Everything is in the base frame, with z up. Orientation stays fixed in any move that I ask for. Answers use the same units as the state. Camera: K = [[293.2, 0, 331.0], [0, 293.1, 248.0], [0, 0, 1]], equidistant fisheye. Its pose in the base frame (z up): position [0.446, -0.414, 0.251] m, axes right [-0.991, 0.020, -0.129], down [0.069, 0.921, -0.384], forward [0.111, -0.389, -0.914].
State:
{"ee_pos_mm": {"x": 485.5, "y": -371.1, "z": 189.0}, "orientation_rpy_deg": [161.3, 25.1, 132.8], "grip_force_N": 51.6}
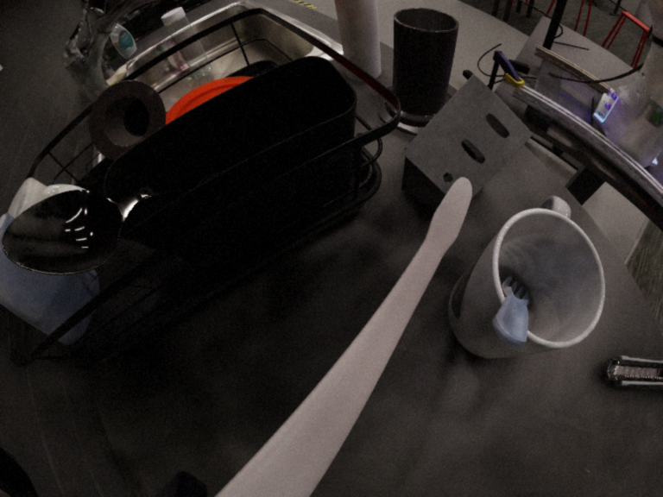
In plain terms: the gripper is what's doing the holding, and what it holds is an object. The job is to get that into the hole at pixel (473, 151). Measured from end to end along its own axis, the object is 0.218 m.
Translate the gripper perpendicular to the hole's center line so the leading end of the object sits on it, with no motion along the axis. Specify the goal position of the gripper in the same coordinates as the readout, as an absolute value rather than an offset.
{"x": 479.7, "y": -383.4, "z": 202.0}
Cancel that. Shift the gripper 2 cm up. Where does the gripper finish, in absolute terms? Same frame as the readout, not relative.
{"x": 485.5, "y": -371.1, "z": 209.0}
